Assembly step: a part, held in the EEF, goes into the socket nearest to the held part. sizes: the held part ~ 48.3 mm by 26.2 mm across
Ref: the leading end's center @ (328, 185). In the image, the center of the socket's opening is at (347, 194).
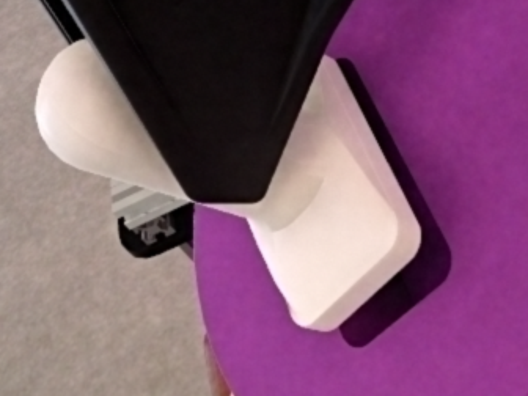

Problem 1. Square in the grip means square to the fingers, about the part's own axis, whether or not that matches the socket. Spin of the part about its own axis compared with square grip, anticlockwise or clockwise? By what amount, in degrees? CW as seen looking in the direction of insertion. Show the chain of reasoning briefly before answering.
Across its leading end, its midline runs from (284, 230) to (376, 135)
Square in the fingers, that would run from (294, 248) to (363, 120)
So it's rolled about 22° clockwise
So: Clockwise, 22°

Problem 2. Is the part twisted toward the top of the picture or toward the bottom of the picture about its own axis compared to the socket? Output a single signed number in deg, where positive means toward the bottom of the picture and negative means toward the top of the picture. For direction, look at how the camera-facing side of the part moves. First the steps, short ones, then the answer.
Across its leading end, its midline runs from (284, 230) to (376, 135)
Matched to the socket, that would run from (282, 226) to (378, 139)
So it's rolled about 4° toward the top of the picture
So: -4

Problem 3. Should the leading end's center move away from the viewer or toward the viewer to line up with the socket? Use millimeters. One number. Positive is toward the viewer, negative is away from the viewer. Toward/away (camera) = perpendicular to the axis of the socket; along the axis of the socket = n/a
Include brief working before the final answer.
Leading end at (328, 185), socket at (347, 194)
Gap along the axis ≈ 5.3 mm
Pushed straight in, it lands at (349, 188)
Its miss has a component of 0.6 px toward the viewer
Scale that way ≈ 3.88 px/mm
Offset = 0.6 / 3.88 = 0.2 mm
So: -0.2

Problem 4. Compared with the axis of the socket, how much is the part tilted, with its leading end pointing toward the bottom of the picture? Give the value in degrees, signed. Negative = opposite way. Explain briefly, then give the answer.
Leading end at (328, 185)
50 mm back along its center line: (73, 92)
If it were straight, that would be at (67, 139)
The difference has a component of 47.2 px toward the top of the picture
At about 7.25 px/mm, that's 47.2 / 7.25 = 6.5 mm
Its tail end leans asin(6.5 / 50) = 7° that way, so its leading end points toward the bottom of the picture
So: +7

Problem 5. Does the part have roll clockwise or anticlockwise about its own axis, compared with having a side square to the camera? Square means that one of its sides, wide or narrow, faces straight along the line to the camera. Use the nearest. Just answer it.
Clockwise

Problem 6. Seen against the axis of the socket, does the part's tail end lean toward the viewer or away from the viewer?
Away

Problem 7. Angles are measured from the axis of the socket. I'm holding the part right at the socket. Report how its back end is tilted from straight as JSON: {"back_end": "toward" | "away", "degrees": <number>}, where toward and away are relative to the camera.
{"back_end": "away", "degrees": 2}

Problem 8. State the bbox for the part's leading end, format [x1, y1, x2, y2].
[252, 50, 432, 343]

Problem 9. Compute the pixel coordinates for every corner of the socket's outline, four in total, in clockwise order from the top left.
(344, 48), (460, 268), (350, 357), (262, 139)

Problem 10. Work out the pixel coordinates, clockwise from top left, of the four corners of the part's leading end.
(332, 50), (432, 244), (323, 343), (252, 140)

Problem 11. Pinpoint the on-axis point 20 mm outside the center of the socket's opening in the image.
(263, 180)

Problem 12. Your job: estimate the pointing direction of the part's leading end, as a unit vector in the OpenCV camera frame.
[0.72, 0.31, 0.62]

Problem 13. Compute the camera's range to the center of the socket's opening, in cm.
14.7 cm
